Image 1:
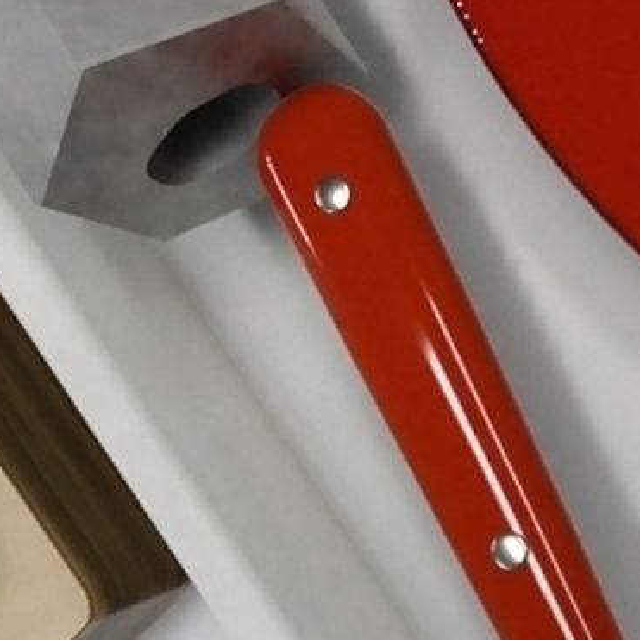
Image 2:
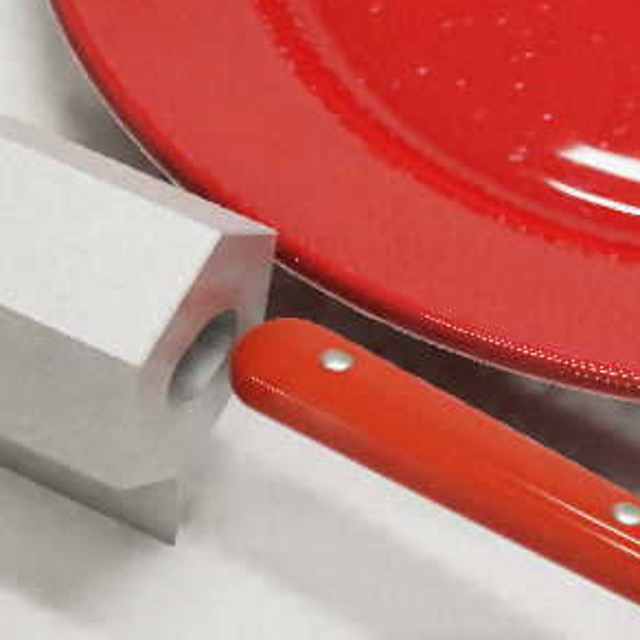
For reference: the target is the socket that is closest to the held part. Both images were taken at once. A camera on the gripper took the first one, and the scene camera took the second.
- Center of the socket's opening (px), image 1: (215, 136)
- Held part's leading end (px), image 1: (297, 95)
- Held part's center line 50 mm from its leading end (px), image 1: (459, 430)
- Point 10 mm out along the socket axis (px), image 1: (256, 198)
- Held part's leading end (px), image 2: (239, 343)
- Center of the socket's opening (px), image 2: (202, 358)
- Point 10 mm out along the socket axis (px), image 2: (262, 385)
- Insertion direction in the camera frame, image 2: [-0.90, -0.38, 0.23]
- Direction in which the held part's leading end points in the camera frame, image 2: [-0.85, -0.40, 0.35]
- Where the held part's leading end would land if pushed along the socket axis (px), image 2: (237, 342)
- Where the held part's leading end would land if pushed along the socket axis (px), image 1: (295, 93)

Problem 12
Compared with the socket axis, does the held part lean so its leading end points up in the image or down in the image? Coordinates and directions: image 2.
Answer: Up

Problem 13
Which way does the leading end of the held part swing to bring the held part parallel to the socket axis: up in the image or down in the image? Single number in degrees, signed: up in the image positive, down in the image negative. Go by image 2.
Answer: -3

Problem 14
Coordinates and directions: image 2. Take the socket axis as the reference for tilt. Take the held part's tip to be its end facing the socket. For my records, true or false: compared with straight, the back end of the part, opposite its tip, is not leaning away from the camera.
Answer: True

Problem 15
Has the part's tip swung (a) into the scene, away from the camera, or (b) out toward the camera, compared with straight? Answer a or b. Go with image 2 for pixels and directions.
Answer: a

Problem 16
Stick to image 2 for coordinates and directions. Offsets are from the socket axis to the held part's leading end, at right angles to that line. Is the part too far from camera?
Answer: Yes

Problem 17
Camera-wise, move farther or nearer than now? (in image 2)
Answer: Nearer
